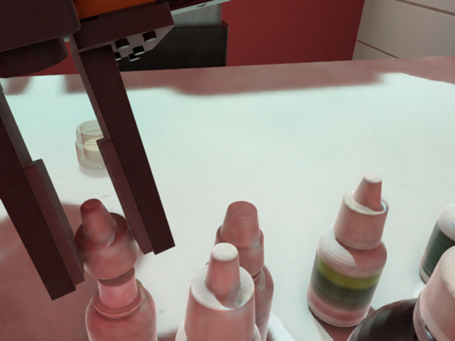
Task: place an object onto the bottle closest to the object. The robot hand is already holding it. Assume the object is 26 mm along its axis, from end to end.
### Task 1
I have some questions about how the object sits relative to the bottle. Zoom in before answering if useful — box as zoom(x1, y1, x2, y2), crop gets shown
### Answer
zoom(40, 170, 200, 330)
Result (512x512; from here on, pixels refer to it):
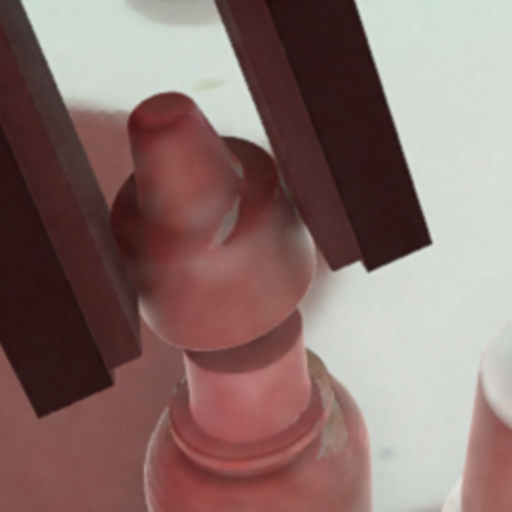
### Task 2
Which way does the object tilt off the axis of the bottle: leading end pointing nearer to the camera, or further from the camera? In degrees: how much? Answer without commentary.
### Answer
5 degrees further
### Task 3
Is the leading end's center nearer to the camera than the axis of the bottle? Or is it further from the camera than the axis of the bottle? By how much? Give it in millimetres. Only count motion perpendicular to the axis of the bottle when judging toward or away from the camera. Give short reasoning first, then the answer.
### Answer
Leading end at (230, 279), bottle at (242, 329)
Gap along the axis ≈ 5.5 mm
Pushed straight on, it lands at (235, 316)
Its miss has a component of 14.0 px further from the camera
Scale that way ≈ 6.49 px/mm
Offset = 14.0 / 6.49 = 2.2 mm
Answer: 2.2 mm further
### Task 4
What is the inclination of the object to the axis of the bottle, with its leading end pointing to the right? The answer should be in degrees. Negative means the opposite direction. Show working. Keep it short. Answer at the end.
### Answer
Leading end at (230, 279)
20 mm back along its center line: (177, 152)
If it were straight, that would be at (210, 133)
The difference has a component of 35.5 px to the left
At about 10.56 px/mm, that's 35.5 / 10.56 = 3.4 mm
Its top leans asin(3.4 / 20) = 10° that way, so its leading end points to the right
Answer: 10
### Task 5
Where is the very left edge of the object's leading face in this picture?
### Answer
(141, 306)
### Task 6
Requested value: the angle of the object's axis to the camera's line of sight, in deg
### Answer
43
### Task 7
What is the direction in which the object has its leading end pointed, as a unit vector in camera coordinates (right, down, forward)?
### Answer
[0.08, 0.77, 0.64]
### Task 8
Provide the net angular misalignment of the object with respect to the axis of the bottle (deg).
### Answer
11
